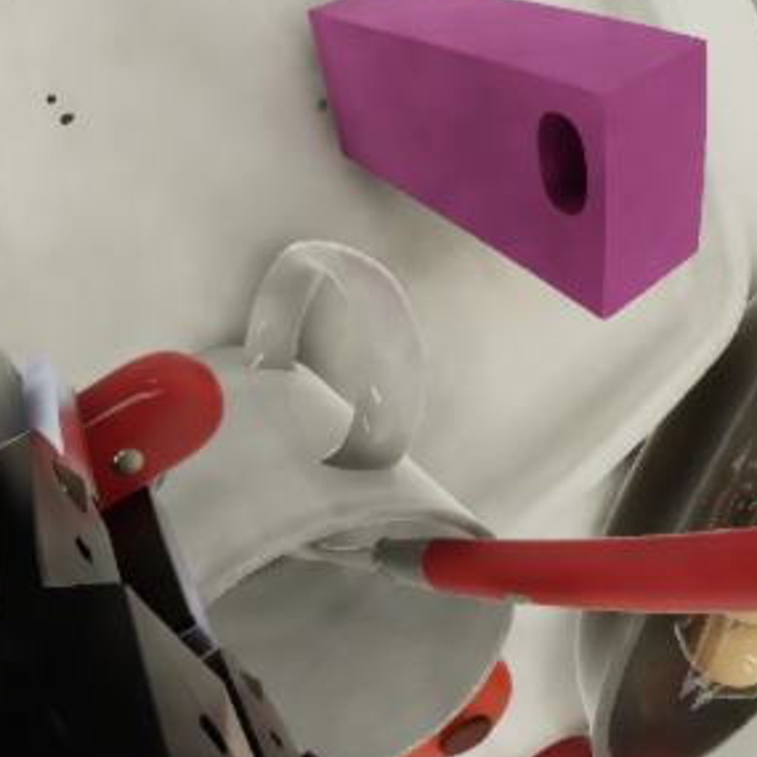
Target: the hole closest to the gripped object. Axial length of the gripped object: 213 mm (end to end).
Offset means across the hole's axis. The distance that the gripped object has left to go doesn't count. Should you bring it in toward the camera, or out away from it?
In toward the camera

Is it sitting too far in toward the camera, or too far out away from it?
Too far out away from it

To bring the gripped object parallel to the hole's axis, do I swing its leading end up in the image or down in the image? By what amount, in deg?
down, 8.9°
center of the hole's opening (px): x=562, y=165
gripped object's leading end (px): x=215, y=374
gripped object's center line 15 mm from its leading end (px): x=128, y=431
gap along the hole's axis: 67.1 mm
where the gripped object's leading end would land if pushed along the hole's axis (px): x=564, y=194
